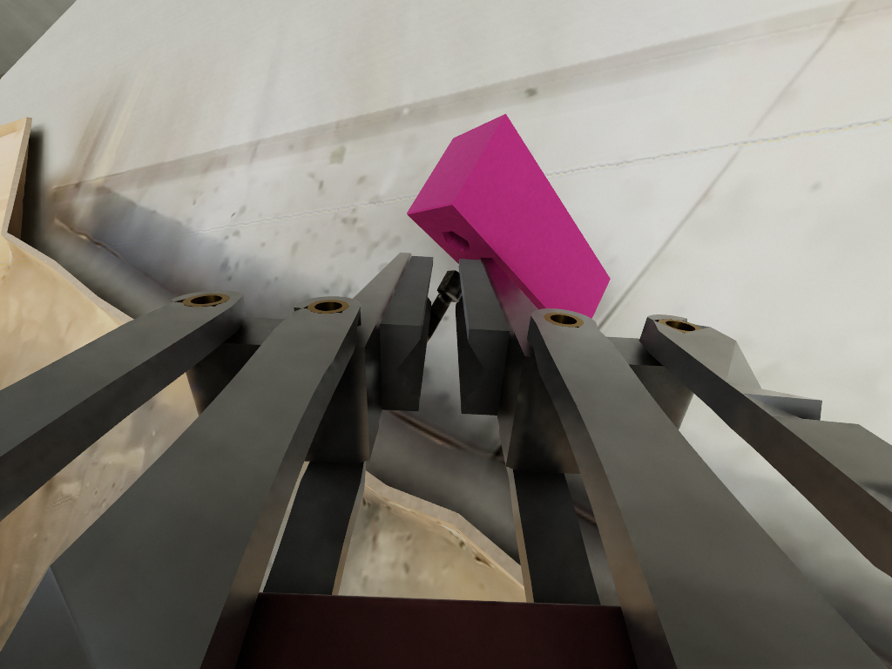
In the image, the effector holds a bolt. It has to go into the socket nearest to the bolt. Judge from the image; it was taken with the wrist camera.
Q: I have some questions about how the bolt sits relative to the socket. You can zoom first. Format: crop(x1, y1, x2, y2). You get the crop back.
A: crop(380, 200, 520, 340)
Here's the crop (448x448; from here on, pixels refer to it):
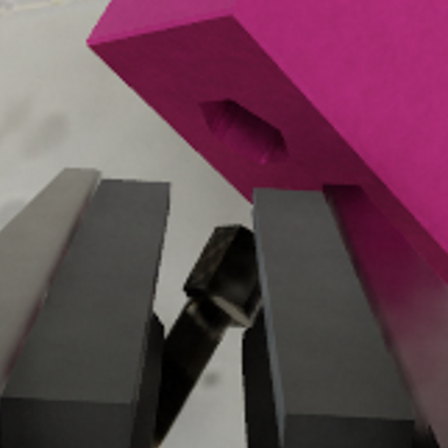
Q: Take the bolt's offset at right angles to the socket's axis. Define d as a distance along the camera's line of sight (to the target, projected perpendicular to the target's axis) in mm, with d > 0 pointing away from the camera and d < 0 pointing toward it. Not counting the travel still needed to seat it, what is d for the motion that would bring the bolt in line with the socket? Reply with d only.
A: 1.9
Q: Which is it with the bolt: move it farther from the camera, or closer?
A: Move it farther from the camera, 1.9 mm.
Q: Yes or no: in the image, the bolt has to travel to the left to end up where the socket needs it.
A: Yes
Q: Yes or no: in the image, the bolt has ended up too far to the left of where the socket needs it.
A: No
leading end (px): (250, 245)
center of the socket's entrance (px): (245, 132)
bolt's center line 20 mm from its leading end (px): (168, 394)
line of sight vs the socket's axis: 66°
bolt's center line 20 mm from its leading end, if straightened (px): (166, 396)
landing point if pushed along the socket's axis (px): (300, 157)
